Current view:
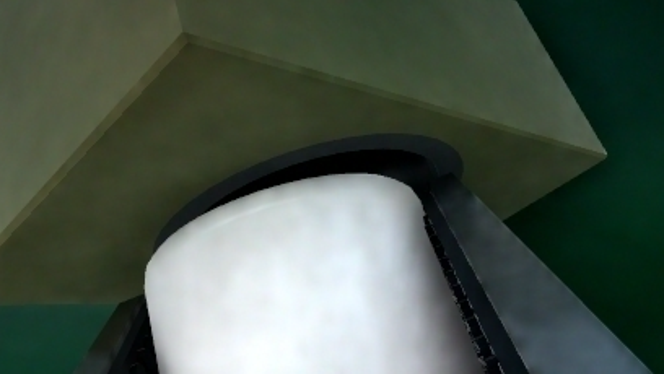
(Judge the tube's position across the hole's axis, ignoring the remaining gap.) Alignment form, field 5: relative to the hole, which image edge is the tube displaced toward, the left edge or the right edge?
Left edge

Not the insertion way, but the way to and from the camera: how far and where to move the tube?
8.9 mm farther from the camera

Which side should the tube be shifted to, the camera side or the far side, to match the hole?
The far side, 8.9 mm.

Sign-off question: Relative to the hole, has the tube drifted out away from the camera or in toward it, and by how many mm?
In toward the camera, 8.9 mm

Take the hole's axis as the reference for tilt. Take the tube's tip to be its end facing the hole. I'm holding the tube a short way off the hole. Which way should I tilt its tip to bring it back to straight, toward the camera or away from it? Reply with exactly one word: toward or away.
away

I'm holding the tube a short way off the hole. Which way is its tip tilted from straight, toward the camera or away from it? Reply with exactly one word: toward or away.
toward

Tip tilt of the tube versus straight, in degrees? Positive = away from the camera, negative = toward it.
-3°
